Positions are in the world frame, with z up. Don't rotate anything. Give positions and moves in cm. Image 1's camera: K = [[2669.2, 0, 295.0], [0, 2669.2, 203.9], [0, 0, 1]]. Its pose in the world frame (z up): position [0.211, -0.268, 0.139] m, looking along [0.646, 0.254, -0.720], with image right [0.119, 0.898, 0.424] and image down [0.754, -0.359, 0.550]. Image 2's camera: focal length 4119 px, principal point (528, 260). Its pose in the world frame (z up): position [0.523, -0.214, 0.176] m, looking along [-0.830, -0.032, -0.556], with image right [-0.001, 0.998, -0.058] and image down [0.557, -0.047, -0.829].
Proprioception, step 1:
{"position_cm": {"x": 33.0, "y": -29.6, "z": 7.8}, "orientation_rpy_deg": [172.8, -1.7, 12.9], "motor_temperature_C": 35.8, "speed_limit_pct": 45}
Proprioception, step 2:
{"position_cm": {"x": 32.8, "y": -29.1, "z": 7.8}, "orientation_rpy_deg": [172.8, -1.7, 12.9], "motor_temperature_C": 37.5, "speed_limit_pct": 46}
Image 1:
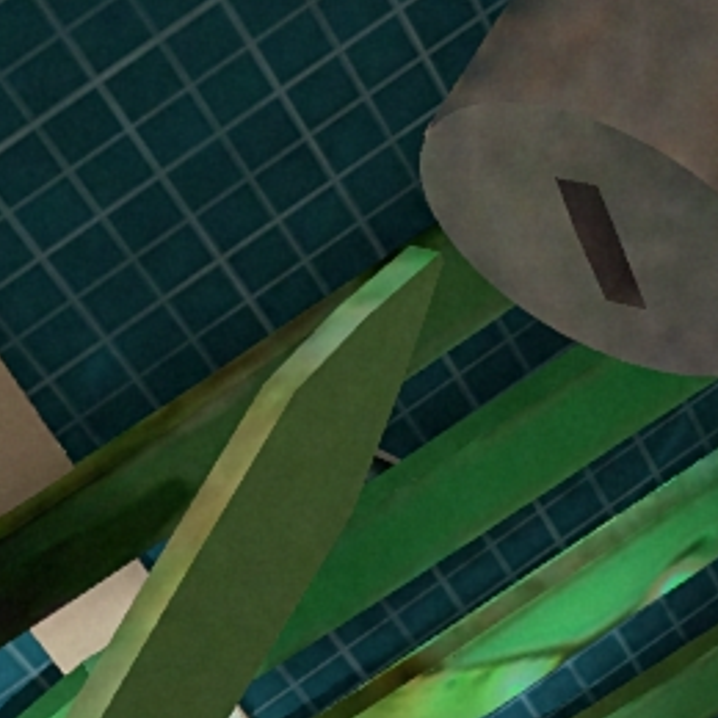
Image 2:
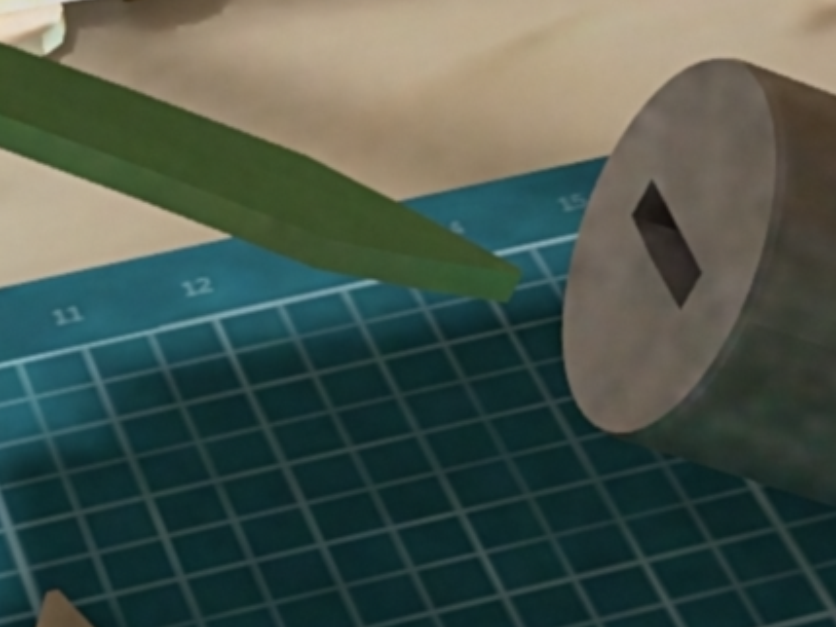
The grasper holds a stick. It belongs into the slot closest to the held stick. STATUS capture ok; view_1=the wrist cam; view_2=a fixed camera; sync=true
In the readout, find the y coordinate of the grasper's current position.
-29.1 cm
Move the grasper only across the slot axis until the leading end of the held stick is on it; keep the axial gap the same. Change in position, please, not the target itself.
{"x": 0.2, "y": 0.5, "z": 0.6}
